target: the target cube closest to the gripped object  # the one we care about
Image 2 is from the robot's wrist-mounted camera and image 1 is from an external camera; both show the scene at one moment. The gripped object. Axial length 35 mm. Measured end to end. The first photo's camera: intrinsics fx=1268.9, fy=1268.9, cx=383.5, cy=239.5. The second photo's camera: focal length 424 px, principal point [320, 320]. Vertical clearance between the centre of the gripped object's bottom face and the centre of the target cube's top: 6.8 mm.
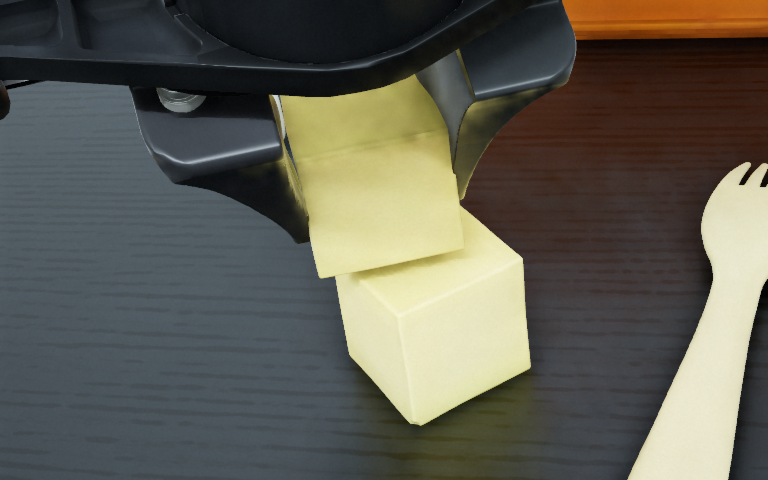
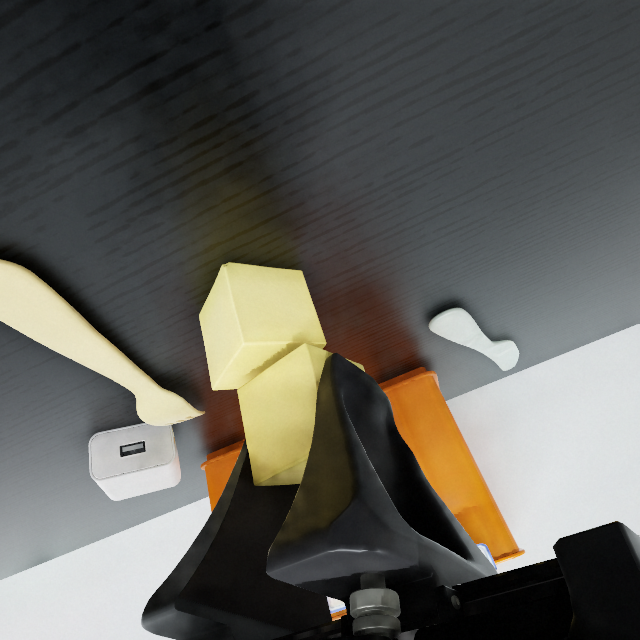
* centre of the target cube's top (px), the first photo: [423, 250]
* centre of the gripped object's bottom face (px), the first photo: [380, 219]
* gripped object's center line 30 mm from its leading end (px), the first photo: [363, 118]
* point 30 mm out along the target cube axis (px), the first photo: [407, 144]
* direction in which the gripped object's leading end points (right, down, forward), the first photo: [0.12, 0.74, 0.66]
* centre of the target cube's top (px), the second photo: [269, 368]
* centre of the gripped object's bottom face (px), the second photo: [301, 376]
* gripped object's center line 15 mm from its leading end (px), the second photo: [310, 413]
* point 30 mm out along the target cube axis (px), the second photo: [290, 446]
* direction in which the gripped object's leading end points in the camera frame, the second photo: [-0.24, -0.80, 0.56]
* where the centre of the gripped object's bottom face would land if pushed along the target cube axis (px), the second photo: [296, 360]
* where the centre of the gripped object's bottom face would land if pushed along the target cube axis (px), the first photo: [384, 242]
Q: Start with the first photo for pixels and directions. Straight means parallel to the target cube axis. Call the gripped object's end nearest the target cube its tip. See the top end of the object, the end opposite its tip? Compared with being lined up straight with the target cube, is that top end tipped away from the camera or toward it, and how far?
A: Toward the camera, 4.6 degrees.
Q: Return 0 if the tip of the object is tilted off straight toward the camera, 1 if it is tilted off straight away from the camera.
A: 1
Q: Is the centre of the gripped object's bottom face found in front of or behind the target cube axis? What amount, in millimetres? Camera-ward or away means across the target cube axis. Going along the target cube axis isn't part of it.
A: behind, 5.7 mm
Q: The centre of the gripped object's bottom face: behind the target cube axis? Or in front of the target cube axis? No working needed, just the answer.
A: behind
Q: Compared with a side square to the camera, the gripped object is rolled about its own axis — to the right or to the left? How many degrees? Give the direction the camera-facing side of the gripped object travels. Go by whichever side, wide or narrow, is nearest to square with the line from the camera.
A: right, 3.5°
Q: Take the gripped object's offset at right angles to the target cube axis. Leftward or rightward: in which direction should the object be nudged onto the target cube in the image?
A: Rightward
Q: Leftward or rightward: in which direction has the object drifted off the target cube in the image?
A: Leftward
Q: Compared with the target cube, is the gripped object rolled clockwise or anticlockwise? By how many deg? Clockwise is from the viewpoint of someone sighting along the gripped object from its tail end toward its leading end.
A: clockwise, 20.3°
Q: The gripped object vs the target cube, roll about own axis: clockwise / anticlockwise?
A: clockwise
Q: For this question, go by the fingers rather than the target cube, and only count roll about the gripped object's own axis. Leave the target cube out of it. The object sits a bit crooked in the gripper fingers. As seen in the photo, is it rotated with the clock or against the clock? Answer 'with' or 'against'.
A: with
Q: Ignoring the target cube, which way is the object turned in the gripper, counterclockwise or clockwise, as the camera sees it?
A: It's turned clockwise in the gripper.
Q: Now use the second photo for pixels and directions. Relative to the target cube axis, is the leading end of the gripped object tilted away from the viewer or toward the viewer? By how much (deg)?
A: away, 3.6°
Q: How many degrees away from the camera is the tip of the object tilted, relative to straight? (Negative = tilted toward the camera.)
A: 3.6°
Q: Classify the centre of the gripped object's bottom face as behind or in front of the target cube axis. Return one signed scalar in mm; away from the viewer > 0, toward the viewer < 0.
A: -0.1
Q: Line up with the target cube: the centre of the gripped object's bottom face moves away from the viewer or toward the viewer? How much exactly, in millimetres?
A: away, 0.1 mm
